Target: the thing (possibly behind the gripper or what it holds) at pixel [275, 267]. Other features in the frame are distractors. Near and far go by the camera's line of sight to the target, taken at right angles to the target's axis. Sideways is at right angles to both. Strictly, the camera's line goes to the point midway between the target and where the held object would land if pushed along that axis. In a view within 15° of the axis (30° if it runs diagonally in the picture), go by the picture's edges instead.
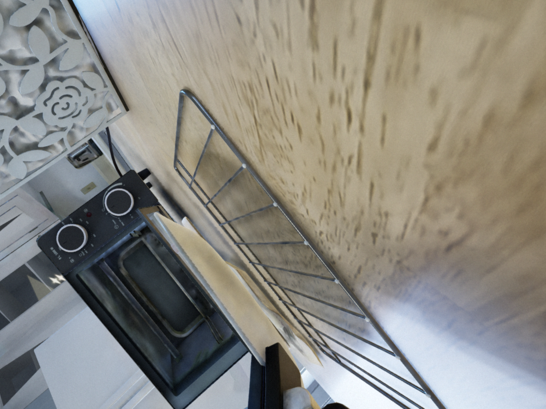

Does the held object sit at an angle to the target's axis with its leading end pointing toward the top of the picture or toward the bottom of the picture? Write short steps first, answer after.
Leading end at (246, 297)
10 mm back along its center line: (235, 307)
If it were straight, that would be at (236, 307)
The difference has a component of 0.9 px toward the top of the picture
At about 1.49 px/mm, that's 0.9 / 1.49 = 0.6 mm
Its back end leans asin(0.6 / 10) = 3° that way, so its leading end points toward the bottom of the picture
Answer: Down

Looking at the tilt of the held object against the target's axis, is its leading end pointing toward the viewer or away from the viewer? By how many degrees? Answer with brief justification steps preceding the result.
If it were straight, the held object would be seen about 86° from end-on
It's seen about 86° from end-on
Its back end leans 86 - 86 = 0°
Answer: 0°

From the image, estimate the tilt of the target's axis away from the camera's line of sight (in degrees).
79°

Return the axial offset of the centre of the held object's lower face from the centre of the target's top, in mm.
31.5 mm

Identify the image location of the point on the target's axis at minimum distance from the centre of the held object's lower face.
(244, 296)

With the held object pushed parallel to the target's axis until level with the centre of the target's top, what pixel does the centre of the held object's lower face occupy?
(279, 267)
